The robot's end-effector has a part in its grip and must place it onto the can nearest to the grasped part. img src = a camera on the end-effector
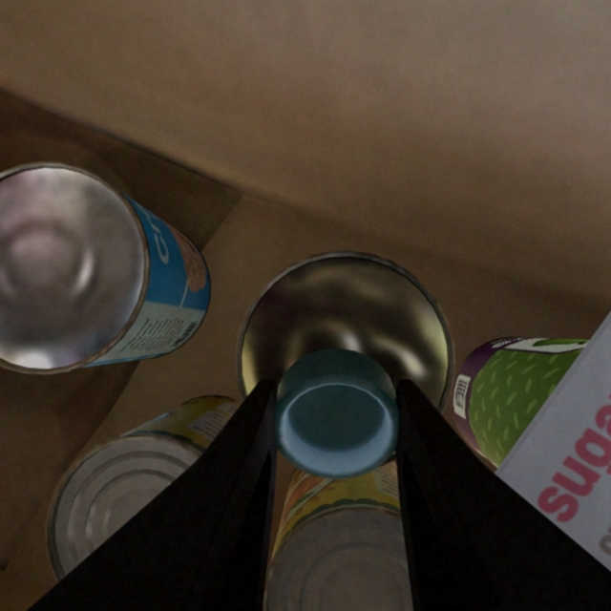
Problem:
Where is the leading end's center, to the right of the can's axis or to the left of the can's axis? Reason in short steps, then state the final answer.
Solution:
Leading end at x=335, y=400, can at x=343, y=359
Gap along the axis ≈ 11.6 mm
Pushed straight on, it lands at x=334, y=394
Its miss has a component of 9.1 px to the left
Scale that way ≈ 3.85 px/mm
Offset = 9.1 / 3.85 = 2.4 mm
=> left
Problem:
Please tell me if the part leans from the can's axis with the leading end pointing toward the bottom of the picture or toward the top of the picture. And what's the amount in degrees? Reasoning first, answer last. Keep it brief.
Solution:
Leading end at x=335, y=400
10 mm back along its center line: x=336, y=426
If it were straight, that would be at x=336, y=406
The difference has a component of 20.8 px toward the bottom of the picture
At about 4.64 px/mm, that's 20.8 / 4.64 = 4.5 mm
Its back end leans asin(4.5 / 10) = 27° that way, so its leading end points toward the top of the picture
=> 27° up
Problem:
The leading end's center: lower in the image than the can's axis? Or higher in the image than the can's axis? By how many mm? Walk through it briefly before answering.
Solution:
Leading end at x=335, y=400, can at x=343, y=359
Gap along the axis ≈ 11.6 mm
Pushed straight on, it lands at x=334, y=394
Its miss has a component of 34.7 px toward the bottom of the picture
Scale that way ≈ 3.86 px/mm
Offset = 34.7 / 3.86 = 9.0 mm
=> 9.0 mm lower
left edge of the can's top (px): x=240, y=359
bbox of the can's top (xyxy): [241, 257, 448, 464]
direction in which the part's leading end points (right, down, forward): [0.04, -0.40, 0.92]
